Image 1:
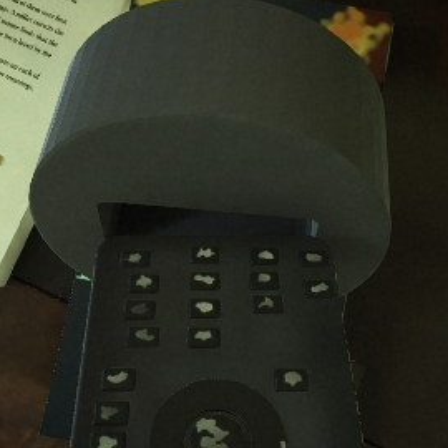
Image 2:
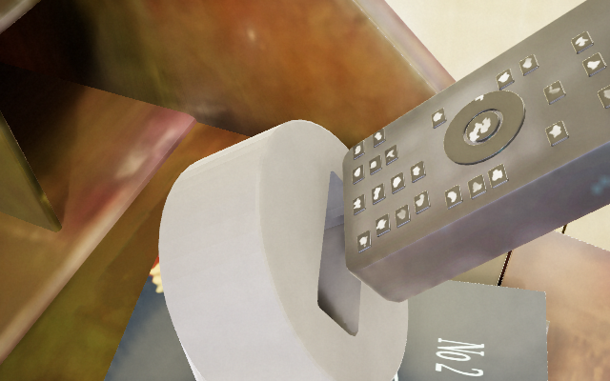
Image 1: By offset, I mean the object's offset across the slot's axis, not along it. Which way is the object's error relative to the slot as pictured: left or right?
Right
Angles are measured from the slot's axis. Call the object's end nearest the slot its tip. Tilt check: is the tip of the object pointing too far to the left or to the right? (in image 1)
left
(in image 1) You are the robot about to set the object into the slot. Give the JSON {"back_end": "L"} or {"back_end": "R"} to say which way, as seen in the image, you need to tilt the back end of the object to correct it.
{"back_end": "L"}
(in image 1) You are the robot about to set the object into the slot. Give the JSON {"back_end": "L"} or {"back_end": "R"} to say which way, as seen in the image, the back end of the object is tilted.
{"back_end": "R"}
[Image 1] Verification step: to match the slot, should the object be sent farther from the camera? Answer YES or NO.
YES
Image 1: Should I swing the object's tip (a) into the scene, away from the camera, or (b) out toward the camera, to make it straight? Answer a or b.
b
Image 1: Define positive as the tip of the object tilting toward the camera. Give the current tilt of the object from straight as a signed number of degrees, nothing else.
-8
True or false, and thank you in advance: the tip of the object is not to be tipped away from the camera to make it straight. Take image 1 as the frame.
True
